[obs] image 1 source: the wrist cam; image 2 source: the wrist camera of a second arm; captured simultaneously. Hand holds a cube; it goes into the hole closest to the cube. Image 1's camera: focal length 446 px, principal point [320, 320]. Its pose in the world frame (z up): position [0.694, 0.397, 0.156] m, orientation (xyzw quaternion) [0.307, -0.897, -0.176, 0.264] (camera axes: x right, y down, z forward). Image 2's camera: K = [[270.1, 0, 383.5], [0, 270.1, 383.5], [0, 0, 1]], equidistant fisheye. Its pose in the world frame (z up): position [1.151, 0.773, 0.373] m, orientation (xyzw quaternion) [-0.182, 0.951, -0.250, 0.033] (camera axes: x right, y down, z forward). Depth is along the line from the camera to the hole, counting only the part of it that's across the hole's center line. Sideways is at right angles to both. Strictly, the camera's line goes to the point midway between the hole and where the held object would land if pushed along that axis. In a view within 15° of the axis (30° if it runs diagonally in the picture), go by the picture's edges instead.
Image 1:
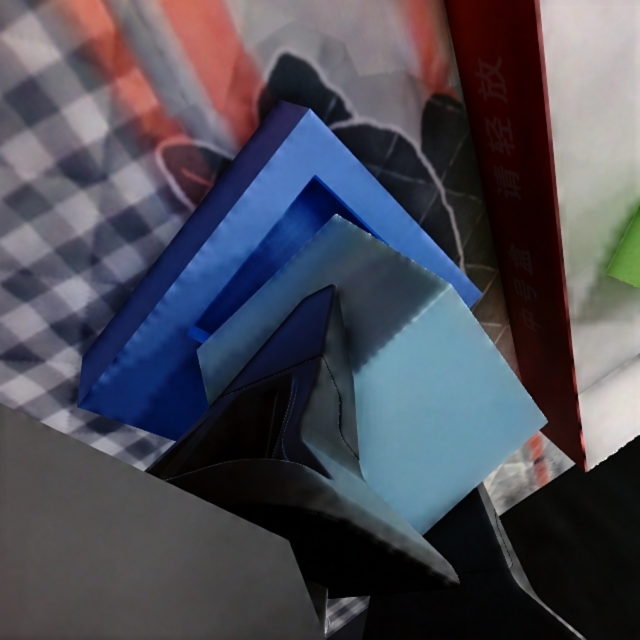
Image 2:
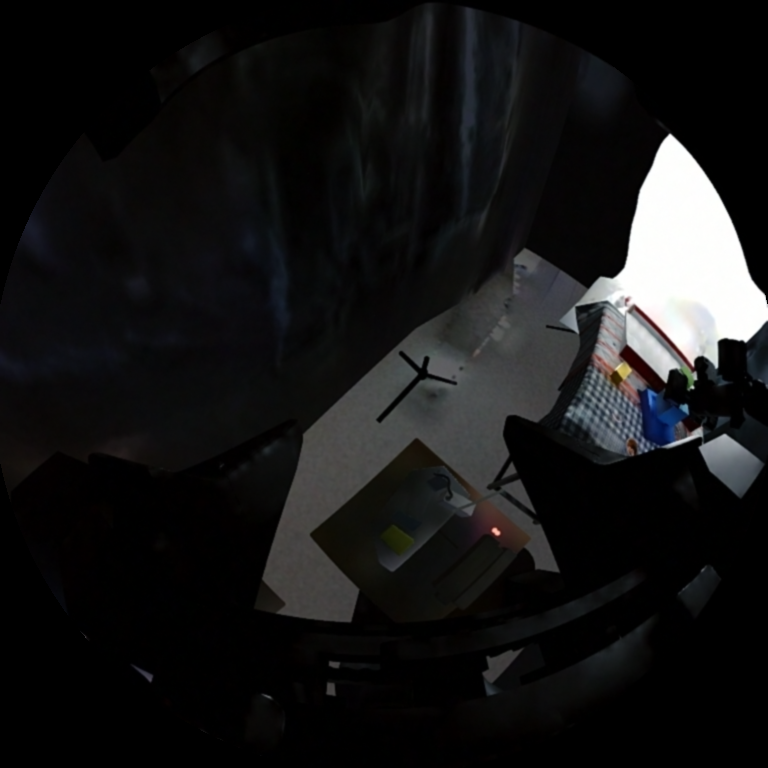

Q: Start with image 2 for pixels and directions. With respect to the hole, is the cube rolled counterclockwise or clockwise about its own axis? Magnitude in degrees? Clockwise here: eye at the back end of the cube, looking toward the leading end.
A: 7° clockwise

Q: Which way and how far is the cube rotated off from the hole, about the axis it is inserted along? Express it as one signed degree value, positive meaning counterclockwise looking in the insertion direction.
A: -7°

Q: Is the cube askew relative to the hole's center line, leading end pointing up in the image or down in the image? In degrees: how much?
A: 3° down

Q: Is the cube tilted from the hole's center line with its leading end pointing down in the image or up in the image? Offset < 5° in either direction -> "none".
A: none

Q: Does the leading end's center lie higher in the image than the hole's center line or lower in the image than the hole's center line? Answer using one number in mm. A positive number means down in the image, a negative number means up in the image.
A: +7.7

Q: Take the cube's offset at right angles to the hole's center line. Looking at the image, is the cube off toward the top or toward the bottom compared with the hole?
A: It's off toward the bottom of the image.

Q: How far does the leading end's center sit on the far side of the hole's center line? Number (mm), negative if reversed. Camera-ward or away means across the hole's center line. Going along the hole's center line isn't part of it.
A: +0.5

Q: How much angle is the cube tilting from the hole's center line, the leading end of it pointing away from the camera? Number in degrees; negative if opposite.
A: +2
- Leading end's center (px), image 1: [322, 336]
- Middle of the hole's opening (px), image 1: [317, 306]
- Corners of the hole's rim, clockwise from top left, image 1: [314, 173], [428, 282], [318, 403], [185, 334]
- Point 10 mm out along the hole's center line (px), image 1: [328, 319]
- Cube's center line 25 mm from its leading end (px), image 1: [352, 374]
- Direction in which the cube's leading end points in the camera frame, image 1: [-0.34, -0.43, 0.84]
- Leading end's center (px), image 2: [663, 411]
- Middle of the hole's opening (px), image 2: [660, 410]
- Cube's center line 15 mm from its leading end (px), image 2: [667, 408]
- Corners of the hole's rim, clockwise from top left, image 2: [650, 394], [664, 402], [668, 426], [654, 418]
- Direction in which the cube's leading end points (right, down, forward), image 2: [0.02, 0.53, 0.85]
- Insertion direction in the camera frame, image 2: [-0.03, 0.49, 0.87]
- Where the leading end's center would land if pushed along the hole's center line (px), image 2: [661, 413]
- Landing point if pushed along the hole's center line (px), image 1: [314, 325]

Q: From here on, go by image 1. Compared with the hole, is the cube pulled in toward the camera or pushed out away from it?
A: Pushed out

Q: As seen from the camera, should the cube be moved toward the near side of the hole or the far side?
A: near
